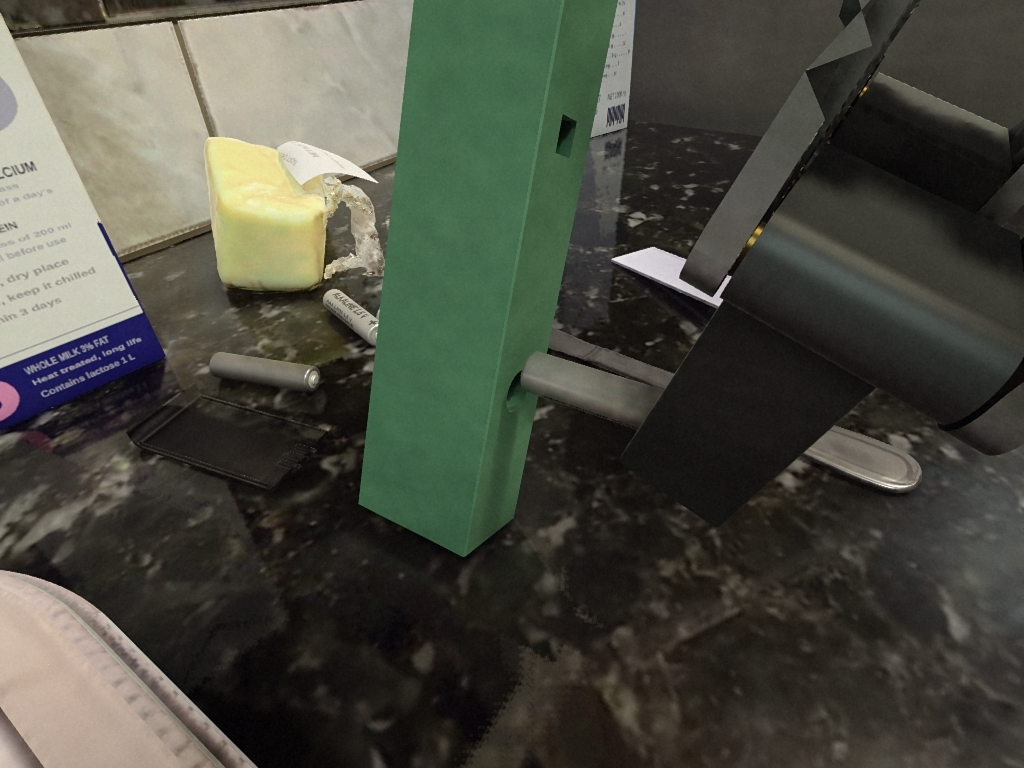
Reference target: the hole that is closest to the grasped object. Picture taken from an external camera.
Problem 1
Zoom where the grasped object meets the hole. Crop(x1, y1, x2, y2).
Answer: crop(450, 270, 700, 520)
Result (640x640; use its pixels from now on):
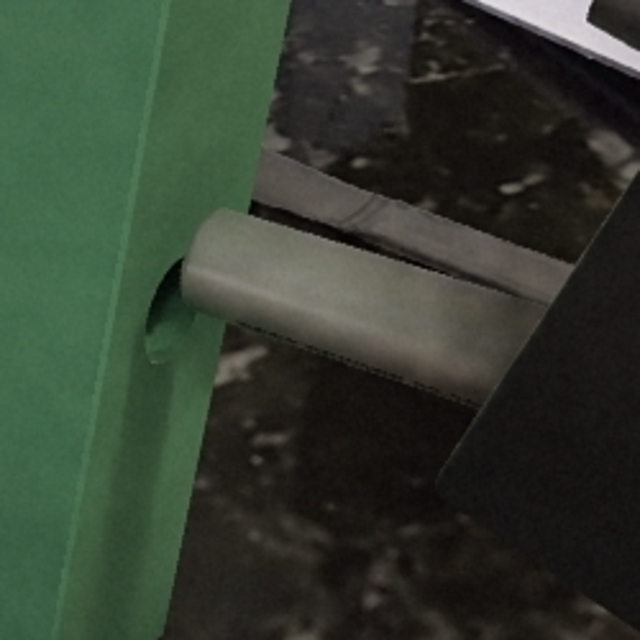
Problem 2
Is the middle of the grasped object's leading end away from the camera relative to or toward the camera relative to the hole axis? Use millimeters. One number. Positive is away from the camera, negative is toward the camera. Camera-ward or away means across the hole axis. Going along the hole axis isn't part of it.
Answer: -4.8
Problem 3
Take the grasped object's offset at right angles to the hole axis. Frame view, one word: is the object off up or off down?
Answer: up
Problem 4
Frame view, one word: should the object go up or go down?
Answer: down
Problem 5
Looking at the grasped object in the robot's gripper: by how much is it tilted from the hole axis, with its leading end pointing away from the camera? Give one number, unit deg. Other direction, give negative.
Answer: 0.2
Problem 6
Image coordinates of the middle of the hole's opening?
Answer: (173, 310)
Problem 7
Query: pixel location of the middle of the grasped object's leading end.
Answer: (202, 257)
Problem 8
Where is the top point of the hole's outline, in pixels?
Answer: (191, 256)
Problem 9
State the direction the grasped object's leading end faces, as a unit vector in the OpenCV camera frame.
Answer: [-0.86, -0.29, 0.42]
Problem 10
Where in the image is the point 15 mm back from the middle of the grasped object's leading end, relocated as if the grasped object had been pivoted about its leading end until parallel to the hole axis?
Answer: (346, 303)
